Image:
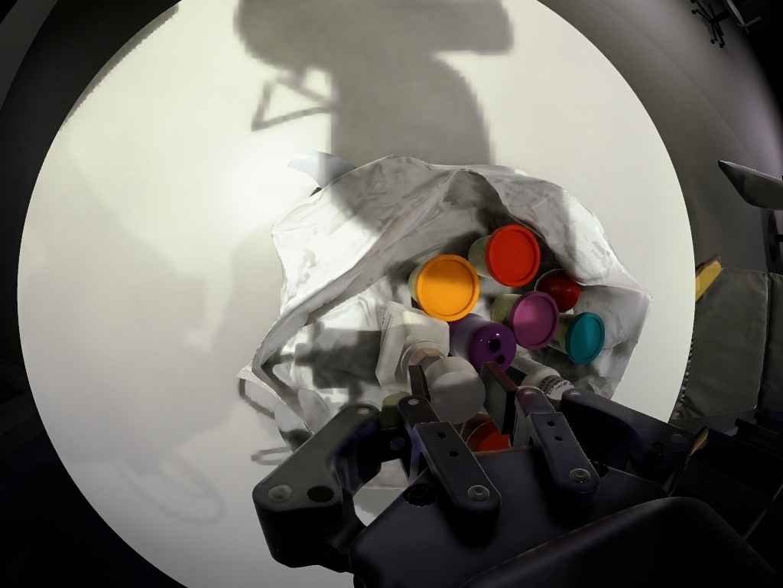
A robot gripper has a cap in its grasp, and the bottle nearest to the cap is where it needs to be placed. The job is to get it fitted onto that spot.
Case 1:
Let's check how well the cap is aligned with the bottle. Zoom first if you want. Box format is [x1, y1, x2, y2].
[390, 320, 500, 430]
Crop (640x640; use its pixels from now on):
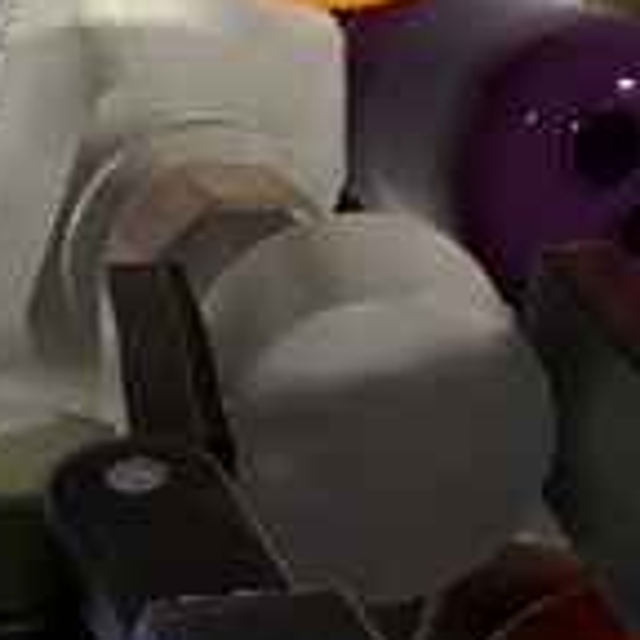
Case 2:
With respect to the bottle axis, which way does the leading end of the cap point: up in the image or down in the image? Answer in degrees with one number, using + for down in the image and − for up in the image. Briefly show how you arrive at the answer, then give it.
Leading end at (345, 368)
10 mm back along its center line: (367, 416)
If it were straight, that would be at (386, 406)
The difference has a component of 8.7 px down in the image
At about 10.79 px/mm, that's 8.7 / 10.79 = 0.8 mm
Its rear end leans asin(0.8 / 10) = 5° that way, so its leading end points up in the image
Answer: -5
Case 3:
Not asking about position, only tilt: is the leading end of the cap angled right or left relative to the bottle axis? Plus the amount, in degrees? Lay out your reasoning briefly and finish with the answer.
Leading end at (345, 368)
10 mm back along its center line: (367, 416)
If it were straight, that would be at (386, 406)
The difference has a component of 18.3 px left
At about 10.92 px/mm, that's 18.3 / 10.92 = 1.7 mm
Its rear end leans asin(1.7 / 10) = 10° that way, so its leading end points right
Answer: 10 degrees right
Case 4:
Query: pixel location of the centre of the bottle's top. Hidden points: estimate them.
(254, 310)
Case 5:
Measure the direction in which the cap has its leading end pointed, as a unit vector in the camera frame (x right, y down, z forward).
[-0.02, -0.16, 0.99]
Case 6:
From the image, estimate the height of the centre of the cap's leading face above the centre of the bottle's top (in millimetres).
19.7
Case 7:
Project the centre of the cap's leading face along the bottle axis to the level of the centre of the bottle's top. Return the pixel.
(276, 302)
